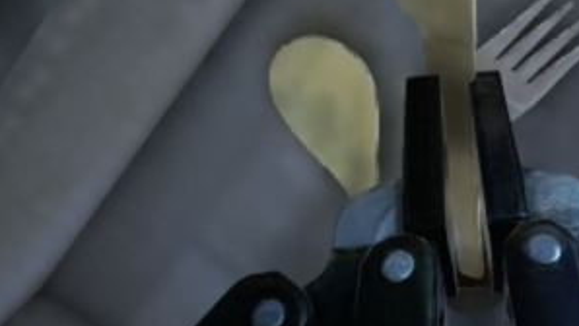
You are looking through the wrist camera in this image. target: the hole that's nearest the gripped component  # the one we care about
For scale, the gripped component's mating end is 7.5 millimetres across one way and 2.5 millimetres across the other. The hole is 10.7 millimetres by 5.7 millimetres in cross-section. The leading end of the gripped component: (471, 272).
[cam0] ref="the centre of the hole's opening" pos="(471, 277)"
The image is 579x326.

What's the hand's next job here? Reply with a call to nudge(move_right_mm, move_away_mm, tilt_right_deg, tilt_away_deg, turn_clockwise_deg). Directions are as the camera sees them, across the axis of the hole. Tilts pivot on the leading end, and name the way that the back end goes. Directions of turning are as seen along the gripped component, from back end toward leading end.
nudge(-0.1, -0.1, 1, 1, -19)

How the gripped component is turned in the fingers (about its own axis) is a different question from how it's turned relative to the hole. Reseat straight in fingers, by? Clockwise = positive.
-23°

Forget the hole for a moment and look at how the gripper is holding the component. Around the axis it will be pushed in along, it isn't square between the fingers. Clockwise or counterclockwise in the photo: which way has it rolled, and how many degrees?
clockwise, 23 degrees
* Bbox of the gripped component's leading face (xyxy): [457, 265, 484, 280]
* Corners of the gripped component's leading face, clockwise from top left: (460, 265), (484, 272), (482, 280), (457, 273)
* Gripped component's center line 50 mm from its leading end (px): (460, 154)
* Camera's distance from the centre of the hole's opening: 18.8 cm
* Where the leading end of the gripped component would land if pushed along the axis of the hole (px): (471, 277)
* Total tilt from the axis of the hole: 2°
